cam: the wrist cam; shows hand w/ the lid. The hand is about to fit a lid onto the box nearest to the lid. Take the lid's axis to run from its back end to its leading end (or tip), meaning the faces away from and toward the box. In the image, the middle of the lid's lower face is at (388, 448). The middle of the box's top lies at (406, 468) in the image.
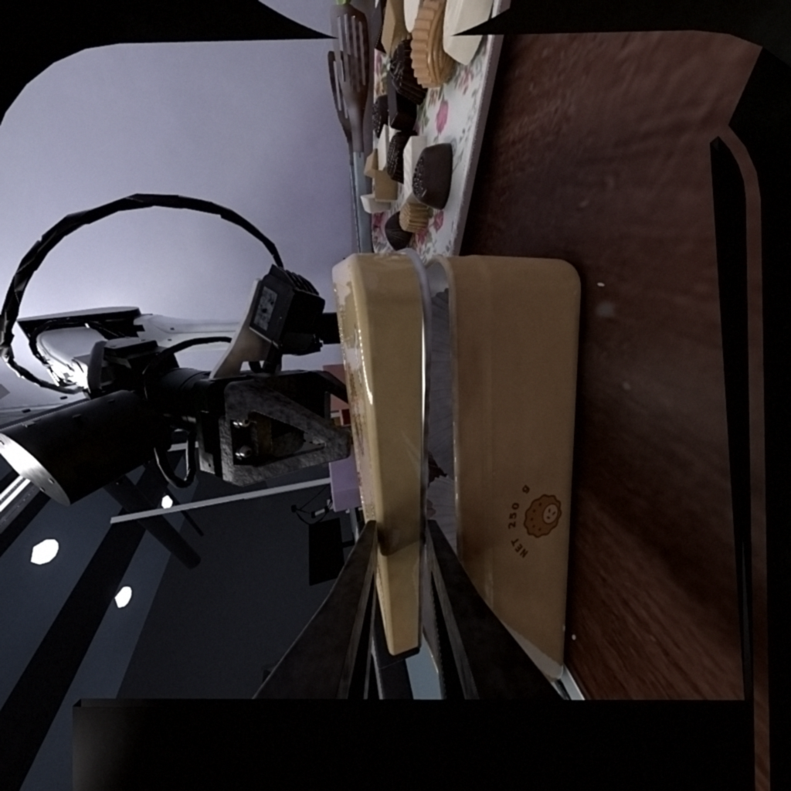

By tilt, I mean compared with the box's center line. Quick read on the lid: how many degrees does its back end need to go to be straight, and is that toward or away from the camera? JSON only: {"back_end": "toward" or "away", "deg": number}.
{"back_end": "toward", "deg": 3}
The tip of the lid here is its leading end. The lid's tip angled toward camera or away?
toward
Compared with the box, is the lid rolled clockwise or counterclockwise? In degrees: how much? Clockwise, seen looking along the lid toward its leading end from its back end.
clockwise, 17°
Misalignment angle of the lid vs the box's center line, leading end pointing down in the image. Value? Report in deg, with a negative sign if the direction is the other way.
-1
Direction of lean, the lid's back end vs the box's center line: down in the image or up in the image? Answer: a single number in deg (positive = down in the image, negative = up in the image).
1
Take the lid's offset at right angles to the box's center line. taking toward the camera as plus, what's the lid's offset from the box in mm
-4.8 mm
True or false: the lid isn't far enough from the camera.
False
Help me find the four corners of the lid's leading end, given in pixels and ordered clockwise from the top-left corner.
(358, 263), (436, 240), (422, 659), (378, 492)
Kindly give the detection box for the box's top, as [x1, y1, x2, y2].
[372, 235, 465, 749]
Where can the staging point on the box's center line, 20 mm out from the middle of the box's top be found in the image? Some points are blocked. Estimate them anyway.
(370, 475)
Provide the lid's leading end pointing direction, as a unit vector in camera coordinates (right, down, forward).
[0.97, -0.14, 0.22]
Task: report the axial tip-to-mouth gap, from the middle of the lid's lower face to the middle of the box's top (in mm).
7.1 mm
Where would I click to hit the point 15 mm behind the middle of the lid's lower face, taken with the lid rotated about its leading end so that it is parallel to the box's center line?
(362, 452)
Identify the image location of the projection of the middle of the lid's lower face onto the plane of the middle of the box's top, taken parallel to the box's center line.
(399, 446)
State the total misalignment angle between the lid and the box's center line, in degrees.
3°
